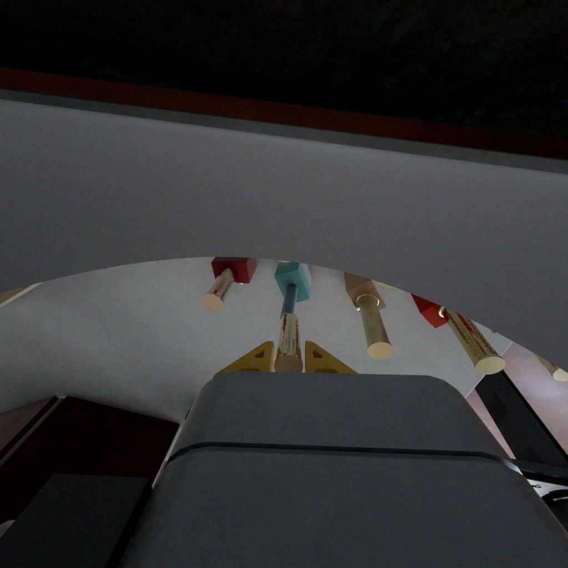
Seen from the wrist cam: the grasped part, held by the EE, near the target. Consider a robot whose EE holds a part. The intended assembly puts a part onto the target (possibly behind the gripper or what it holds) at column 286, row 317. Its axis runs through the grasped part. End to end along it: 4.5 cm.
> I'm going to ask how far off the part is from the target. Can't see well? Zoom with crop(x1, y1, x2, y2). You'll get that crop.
crop(230, 310, 330, 410)
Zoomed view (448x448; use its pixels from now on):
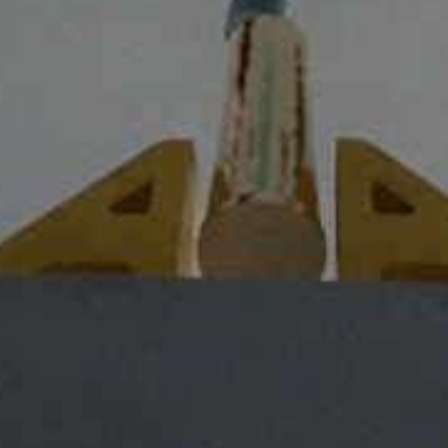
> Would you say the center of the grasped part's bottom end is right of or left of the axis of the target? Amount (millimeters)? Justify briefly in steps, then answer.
Leading end at (269, 52), target at (254, 34)
Gap along the axis ≈ 4.2 mm
Pushed straight on, it lands at (271, 34)
Its miss has a component of 17.6 px right
Scale that way ≈ 6.58 px/mm
Offset = 17.6 / 6.58 = 2.7 mm
=> right, 2.7 mm
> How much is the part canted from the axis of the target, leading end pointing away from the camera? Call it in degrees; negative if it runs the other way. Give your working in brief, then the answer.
Leading end at (269, 52)
30 mm back along its center line: (264, 175)
If it were straight, that would be at (245, 208)
The difference has a component of 32.0 px toward the camera
At about 5.56 px/mm, that's 32.0 / 5.56 = 5.8 mm
Its back end leans asin(5.8 / 30) = 11° that way, so its leading end points away from the camera
=> 11
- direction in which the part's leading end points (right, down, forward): [0.04, -0.37, 0.93]
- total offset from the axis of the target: 2.7 mm
